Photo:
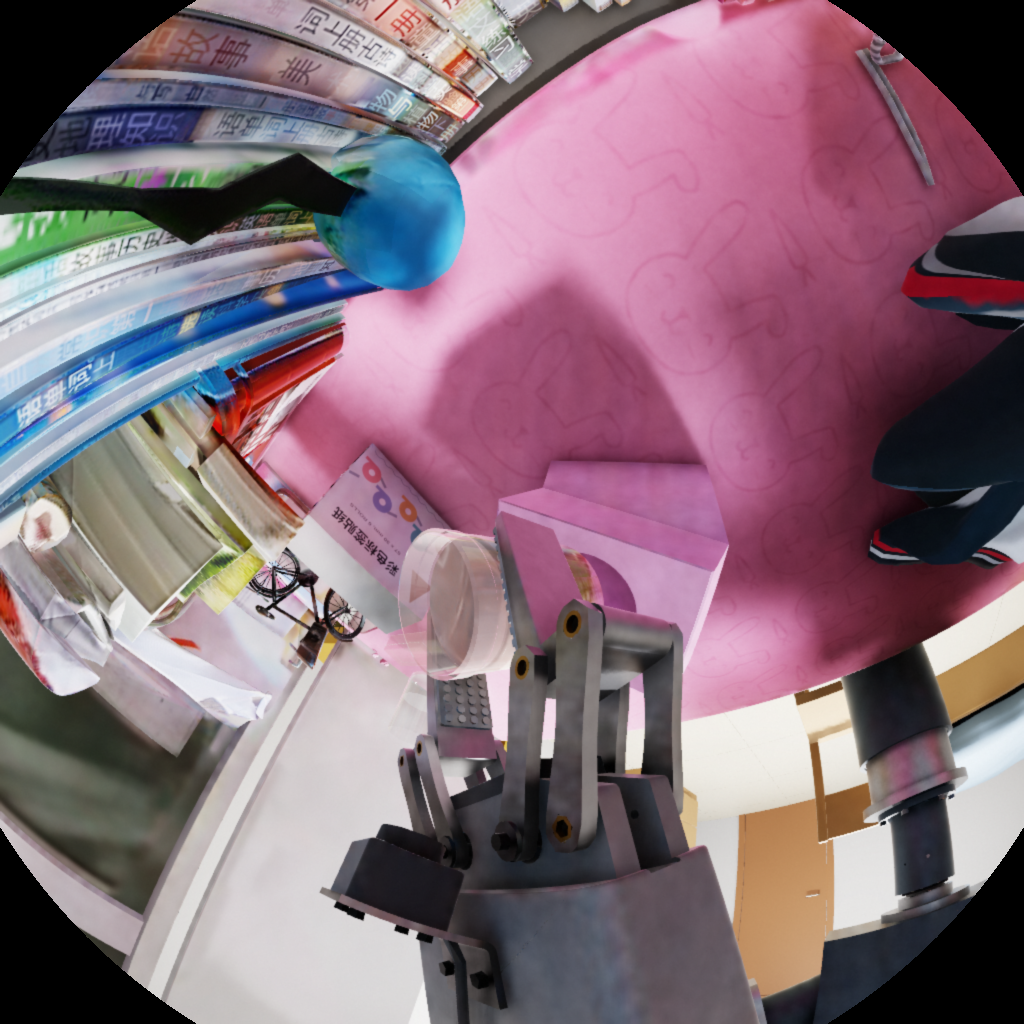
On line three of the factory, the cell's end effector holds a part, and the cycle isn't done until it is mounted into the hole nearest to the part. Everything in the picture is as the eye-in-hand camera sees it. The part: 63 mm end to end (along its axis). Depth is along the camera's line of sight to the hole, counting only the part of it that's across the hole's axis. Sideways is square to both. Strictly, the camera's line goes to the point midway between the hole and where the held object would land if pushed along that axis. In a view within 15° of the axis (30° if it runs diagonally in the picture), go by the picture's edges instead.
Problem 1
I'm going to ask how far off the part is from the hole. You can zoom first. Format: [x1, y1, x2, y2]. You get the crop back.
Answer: [360, 360, 720, 720]
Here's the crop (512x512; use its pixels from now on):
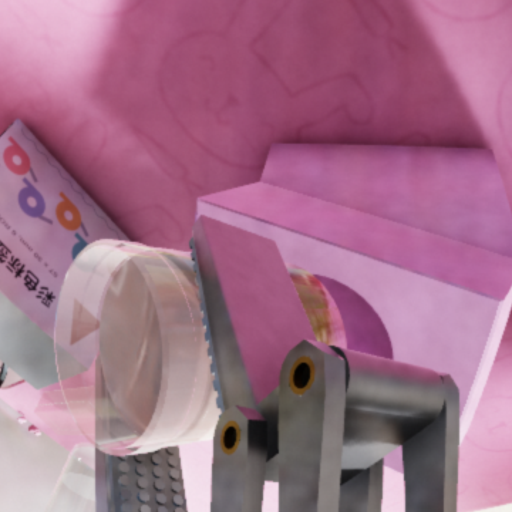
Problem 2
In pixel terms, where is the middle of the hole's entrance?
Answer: (318, 345)
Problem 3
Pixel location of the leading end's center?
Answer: (279, 343)
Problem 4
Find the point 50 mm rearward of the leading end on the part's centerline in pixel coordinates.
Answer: (144, 345)
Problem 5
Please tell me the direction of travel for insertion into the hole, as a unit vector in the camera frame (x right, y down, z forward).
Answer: [0.60, -0.19, 0.78]
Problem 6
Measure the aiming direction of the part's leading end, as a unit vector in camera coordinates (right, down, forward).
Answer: [0.76, 0.12, 0.63]
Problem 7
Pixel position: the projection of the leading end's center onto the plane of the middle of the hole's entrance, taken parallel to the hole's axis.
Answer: (319, 315)
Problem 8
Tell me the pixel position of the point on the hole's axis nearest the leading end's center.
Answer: (278, 375)
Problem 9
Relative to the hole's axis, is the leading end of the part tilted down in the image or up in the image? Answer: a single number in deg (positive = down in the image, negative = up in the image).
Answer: 22
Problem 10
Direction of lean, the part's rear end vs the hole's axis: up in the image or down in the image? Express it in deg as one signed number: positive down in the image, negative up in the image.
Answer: -22
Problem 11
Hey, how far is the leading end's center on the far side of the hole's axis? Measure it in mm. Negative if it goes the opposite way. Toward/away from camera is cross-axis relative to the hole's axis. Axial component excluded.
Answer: -8
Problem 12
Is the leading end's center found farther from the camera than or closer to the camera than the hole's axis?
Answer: closer
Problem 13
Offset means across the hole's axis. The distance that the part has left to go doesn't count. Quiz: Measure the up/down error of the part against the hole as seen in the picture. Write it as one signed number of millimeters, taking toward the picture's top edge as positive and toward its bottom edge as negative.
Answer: +8 mm
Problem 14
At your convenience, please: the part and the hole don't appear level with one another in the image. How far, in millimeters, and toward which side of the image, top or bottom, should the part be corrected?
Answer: Toward the bottom, 8 mm
